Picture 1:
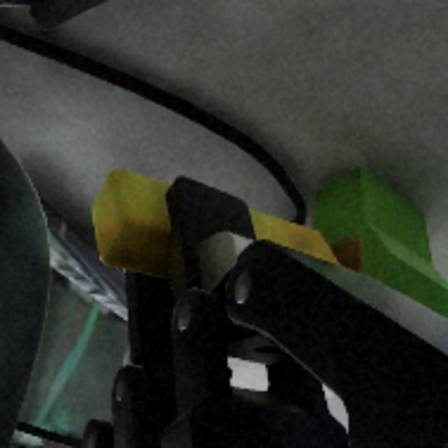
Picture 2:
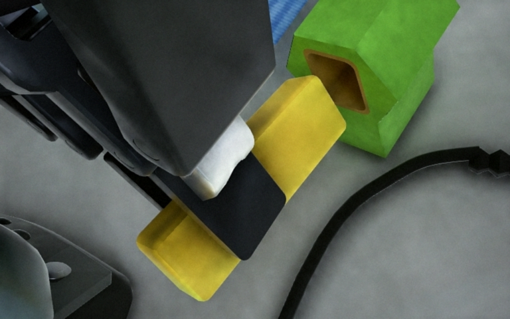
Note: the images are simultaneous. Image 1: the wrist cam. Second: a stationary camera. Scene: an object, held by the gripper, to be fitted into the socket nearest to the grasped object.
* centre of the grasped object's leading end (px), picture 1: (321, 269)
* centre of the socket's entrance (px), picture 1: (337, 279)
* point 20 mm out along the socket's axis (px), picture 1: (294, 256)
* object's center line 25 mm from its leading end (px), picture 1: (260, 254)
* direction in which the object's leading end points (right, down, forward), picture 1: [0.78, 0.23, 0.59]
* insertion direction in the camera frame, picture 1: [0.76, 0.41, 0.51]
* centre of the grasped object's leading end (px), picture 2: (319, 100)
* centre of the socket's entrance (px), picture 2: (337, 83)
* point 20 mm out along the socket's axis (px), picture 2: (305, 127)
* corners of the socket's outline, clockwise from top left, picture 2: (305, 51), (352, 63), (367, 112), (324, 98)
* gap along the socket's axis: 9.3 mm
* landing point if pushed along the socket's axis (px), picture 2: (333, 80)
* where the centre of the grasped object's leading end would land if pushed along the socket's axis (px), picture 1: (340, 280)

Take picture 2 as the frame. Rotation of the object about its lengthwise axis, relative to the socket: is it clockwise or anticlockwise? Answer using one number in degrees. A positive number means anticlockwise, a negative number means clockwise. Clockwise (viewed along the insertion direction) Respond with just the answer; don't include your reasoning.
25

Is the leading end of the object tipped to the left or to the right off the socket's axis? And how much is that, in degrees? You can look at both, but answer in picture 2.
5° right

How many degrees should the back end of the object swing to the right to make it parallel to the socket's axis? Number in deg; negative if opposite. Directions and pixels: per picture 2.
5

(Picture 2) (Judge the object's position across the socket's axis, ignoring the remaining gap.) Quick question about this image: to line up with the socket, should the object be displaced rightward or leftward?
It should be displaced rightward.

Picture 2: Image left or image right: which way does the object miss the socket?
Image left

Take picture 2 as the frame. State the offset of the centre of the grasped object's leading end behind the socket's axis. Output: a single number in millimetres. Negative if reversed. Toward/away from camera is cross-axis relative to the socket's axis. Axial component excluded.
0.0

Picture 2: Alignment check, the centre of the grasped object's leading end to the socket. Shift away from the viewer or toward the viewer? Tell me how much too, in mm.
0.0 mm

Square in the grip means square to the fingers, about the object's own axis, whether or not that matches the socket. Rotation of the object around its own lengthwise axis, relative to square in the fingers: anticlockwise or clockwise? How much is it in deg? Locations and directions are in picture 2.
8° anticlockwise

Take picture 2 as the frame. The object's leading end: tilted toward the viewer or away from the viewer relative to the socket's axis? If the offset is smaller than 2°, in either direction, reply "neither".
away

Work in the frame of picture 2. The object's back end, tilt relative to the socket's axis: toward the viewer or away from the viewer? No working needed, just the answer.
toward
